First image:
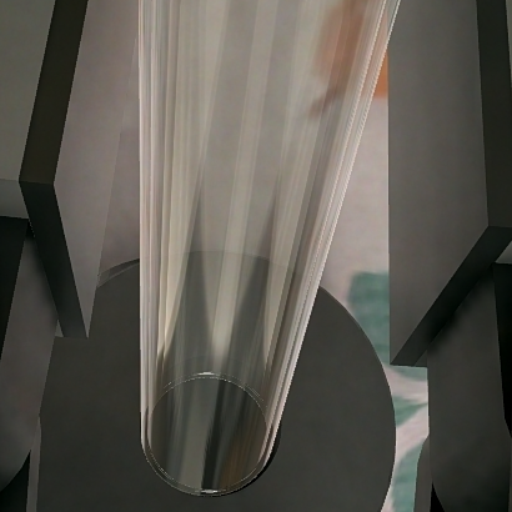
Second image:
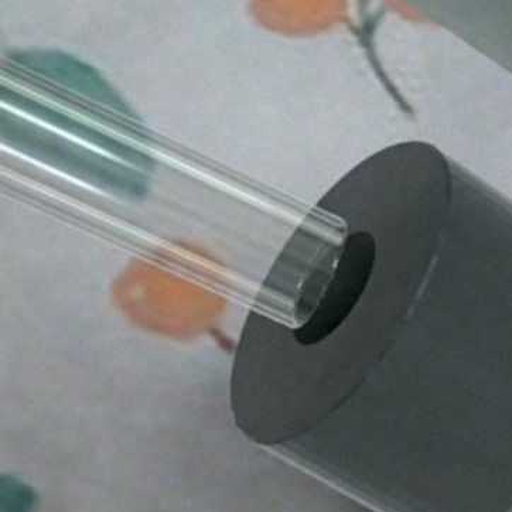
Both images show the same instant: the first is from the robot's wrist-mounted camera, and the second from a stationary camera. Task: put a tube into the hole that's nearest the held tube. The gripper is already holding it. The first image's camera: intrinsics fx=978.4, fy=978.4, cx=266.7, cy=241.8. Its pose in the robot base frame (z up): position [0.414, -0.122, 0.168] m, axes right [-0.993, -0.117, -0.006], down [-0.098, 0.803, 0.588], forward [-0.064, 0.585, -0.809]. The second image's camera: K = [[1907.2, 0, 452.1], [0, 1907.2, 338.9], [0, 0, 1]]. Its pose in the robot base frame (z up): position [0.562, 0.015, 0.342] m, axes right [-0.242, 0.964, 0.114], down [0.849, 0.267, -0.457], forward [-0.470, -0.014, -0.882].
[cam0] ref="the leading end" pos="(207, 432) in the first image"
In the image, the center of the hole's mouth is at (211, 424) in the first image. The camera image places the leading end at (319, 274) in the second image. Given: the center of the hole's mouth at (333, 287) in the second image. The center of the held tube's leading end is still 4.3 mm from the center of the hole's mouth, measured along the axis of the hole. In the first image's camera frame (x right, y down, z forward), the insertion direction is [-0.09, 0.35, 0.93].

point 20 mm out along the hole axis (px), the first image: (217, 397)
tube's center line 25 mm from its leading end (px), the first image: (218, 355)
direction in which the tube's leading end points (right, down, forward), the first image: [-0.10, 0.55, 0.83]
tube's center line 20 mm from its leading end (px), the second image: (209, 223)
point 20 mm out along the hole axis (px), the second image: (237, 227)
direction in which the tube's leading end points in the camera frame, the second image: [0.87, 0.40, 0.29]
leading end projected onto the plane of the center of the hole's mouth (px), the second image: (339, 287)
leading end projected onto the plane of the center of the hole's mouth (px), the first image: (206, 437)

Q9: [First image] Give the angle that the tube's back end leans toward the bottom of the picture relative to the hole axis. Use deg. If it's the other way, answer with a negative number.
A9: -13

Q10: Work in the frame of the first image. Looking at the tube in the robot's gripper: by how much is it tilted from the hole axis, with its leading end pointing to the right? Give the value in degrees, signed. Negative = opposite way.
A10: -1

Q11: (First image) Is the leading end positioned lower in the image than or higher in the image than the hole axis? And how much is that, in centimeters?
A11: lower, 0.20 cm

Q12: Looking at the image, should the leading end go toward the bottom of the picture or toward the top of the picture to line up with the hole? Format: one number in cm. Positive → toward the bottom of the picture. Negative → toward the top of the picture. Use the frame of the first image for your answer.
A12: -0.20

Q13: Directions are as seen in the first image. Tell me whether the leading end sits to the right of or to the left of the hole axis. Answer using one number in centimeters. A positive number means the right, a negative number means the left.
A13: -0.07

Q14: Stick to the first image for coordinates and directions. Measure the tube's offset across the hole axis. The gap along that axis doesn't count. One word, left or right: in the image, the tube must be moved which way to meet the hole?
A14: right

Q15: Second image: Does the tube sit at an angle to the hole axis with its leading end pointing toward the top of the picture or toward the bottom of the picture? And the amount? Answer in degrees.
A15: up, 7°
